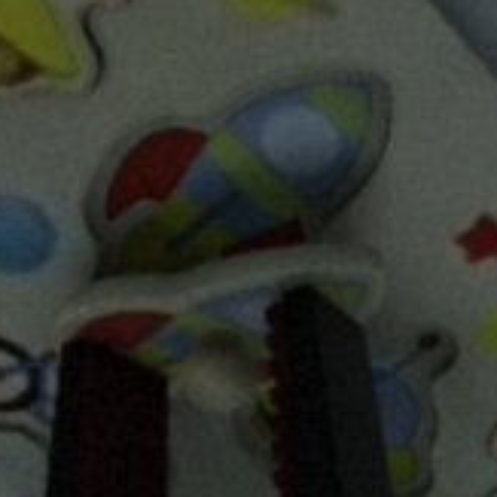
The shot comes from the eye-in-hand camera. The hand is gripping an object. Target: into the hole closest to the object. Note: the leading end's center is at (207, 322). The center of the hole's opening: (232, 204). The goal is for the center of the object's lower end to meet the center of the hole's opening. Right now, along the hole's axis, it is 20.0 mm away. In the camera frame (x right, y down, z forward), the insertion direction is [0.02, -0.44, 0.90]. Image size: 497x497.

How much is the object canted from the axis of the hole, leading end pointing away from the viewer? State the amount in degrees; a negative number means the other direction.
-25
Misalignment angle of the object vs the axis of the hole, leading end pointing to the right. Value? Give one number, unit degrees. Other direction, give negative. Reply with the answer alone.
-2
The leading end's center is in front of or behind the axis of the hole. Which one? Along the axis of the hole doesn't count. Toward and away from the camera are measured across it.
Behind
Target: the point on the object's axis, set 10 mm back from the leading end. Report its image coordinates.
(207, 375)
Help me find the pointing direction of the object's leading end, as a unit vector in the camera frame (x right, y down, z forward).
[0.00, -0.78, 0.63]
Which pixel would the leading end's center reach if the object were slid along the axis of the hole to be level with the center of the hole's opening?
(211, 255)
